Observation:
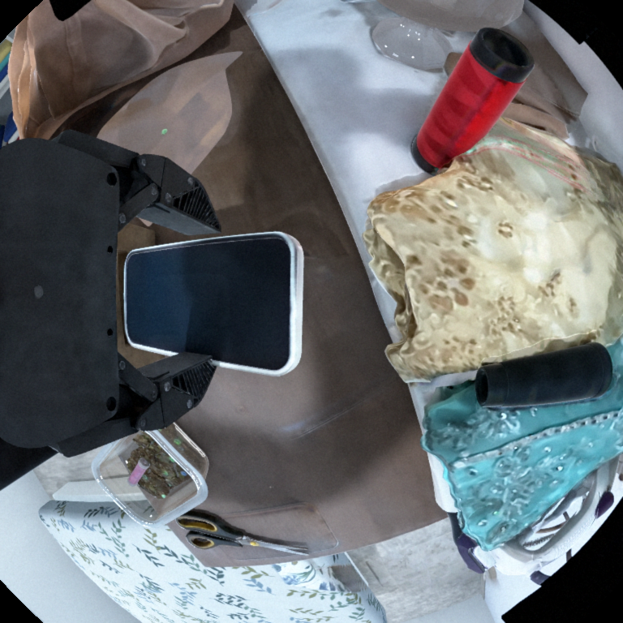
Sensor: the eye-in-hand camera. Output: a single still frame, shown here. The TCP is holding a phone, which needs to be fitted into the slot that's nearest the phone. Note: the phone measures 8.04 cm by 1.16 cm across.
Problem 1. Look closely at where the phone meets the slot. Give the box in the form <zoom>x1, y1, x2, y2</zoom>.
<zoom>50, 160, 370, 480</zoom>
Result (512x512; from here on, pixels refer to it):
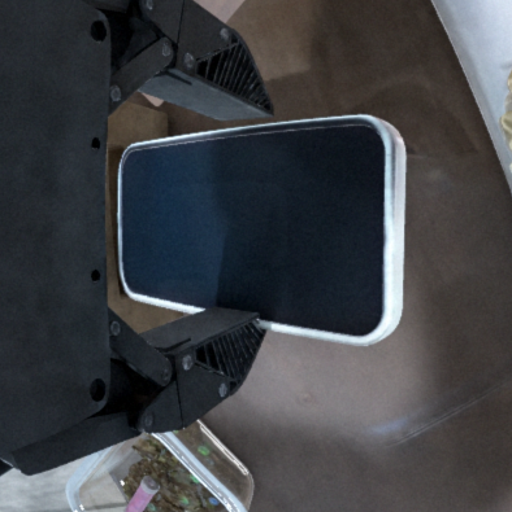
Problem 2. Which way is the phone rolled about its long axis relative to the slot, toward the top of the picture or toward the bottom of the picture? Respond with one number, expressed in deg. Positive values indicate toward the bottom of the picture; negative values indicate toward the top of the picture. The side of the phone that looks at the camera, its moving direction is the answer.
-1
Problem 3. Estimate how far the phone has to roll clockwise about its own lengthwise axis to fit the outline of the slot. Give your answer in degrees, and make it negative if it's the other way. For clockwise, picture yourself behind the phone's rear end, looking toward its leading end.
-1
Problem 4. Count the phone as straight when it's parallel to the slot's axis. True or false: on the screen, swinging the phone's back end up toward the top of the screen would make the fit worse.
False
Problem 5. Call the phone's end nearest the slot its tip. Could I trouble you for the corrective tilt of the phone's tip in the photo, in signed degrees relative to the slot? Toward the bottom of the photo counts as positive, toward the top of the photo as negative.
+5°
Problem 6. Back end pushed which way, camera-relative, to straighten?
Away from the camera.
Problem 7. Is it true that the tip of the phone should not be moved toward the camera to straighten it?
No
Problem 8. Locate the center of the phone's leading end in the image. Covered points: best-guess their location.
[125, 221]
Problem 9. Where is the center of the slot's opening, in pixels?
[120, 221]
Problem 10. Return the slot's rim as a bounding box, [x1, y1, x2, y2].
[107, 143, 136, 300]
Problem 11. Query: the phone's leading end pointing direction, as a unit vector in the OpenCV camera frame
[-0.94, -0.05, 0.34]
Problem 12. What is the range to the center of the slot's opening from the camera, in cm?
26.2 cm
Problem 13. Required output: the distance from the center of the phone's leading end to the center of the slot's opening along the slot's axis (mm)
4 mm
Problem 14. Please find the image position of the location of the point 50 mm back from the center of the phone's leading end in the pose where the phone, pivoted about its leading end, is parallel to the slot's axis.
[200, 212]
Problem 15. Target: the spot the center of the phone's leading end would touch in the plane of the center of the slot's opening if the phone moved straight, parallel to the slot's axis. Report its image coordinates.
[119, 222]
